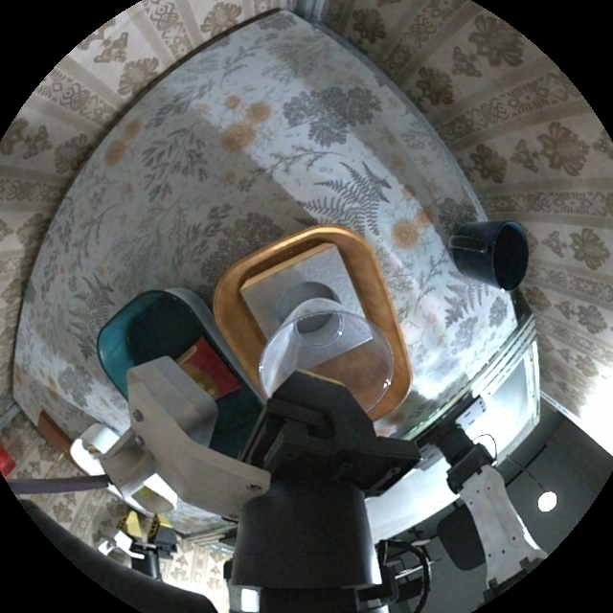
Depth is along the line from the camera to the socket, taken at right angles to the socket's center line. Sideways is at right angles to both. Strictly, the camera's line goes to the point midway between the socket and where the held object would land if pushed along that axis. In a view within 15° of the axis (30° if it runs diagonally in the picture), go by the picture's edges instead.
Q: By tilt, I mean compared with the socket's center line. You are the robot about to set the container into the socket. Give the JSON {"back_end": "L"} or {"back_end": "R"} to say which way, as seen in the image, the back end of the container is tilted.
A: {"back_end": "L"}
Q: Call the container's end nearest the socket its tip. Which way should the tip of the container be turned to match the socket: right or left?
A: Left
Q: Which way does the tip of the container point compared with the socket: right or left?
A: Right
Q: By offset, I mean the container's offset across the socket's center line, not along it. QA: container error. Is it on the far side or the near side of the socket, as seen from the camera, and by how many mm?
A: Far side, 9.7 mm
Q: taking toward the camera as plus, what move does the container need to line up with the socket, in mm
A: +9.7 mm
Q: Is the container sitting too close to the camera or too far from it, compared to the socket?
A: Too far
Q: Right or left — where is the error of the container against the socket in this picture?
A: Right
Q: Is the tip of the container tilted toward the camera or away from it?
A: away
